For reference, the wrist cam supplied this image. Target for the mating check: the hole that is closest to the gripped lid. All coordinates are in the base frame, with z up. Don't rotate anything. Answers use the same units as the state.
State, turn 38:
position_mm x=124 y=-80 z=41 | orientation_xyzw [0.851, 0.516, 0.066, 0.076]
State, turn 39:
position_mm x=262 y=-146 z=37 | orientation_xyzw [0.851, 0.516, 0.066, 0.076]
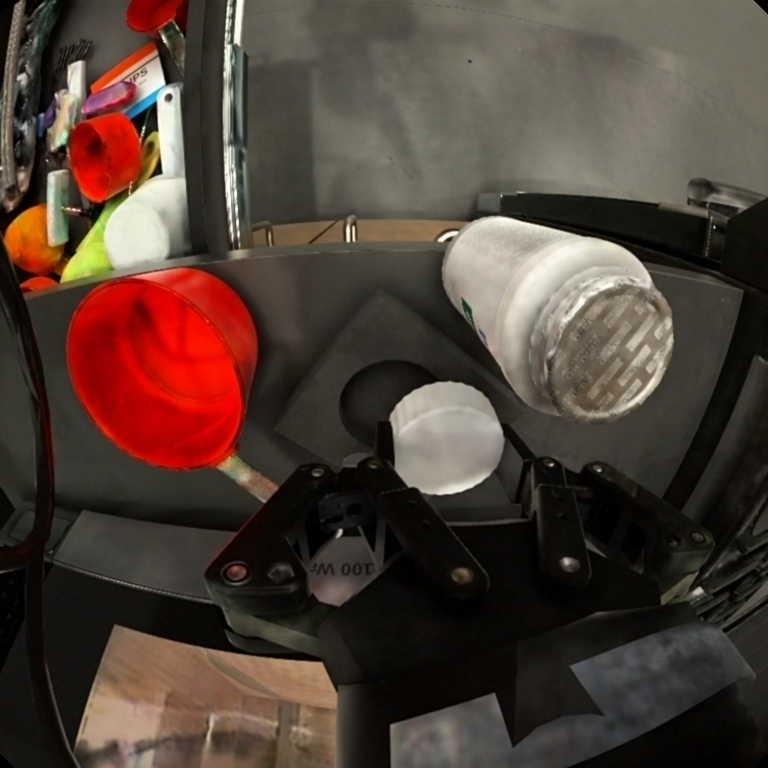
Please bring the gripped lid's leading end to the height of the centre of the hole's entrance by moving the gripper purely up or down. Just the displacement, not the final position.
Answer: x=0 y=0 z=-13
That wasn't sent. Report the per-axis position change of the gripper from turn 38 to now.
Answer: x=138 y=-66 z=-4
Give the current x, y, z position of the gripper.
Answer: x=262 y=-146 z=37
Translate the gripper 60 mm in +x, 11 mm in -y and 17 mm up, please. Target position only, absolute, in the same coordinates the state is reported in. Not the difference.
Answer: x=322 y=-157 z=54
